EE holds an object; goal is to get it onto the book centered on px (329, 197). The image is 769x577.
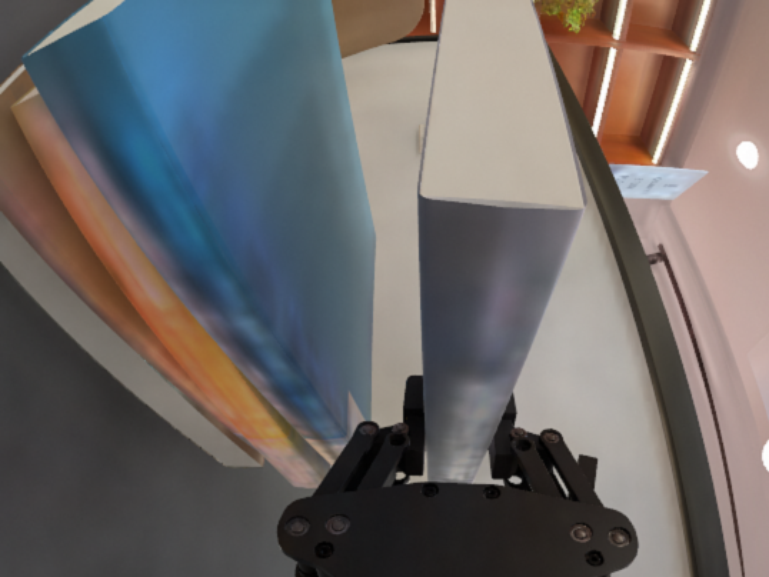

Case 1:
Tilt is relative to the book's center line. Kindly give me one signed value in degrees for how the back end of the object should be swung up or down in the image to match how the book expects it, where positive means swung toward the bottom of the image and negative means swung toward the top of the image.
-6°
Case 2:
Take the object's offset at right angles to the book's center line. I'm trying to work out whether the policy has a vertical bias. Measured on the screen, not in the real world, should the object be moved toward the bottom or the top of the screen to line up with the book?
Top
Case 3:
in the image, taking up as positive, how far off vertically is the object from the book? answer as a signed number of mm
-26.6 mm
